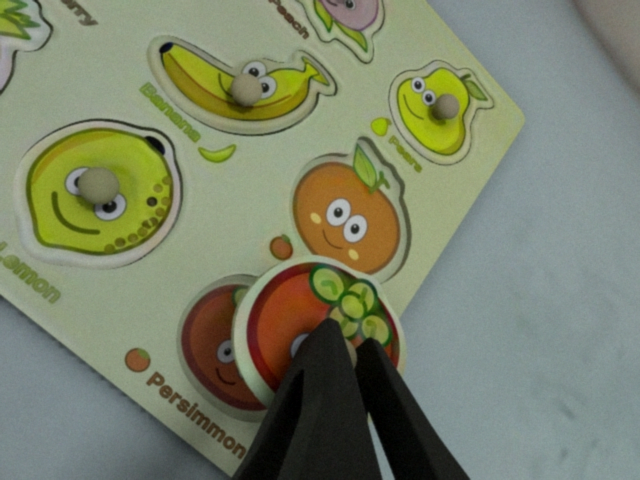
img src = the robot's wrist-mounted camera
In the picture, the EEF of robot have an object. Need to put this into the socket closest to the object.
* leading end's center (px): [321, 341]
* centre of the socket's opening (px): [253, 347]
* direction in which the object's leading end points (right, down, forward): [-0.36, 0.08, 0.93]
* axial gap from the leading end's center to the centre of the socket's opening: 39.5 mm
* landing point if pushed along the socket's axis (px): [275, 342]
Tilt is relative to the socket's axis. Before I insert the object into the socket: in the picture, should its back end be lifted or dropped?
Lifted
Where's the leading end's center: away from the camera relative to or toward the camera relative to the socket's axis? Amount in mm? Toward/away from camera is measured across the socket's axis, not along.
away, 8.5 mm
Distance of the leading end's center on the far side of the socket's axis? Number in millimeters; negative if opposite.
+8.5
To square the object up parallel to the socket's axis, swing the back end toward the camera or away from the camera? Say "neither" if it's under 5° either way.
neither
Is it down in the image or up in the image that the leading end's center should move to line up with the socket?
down
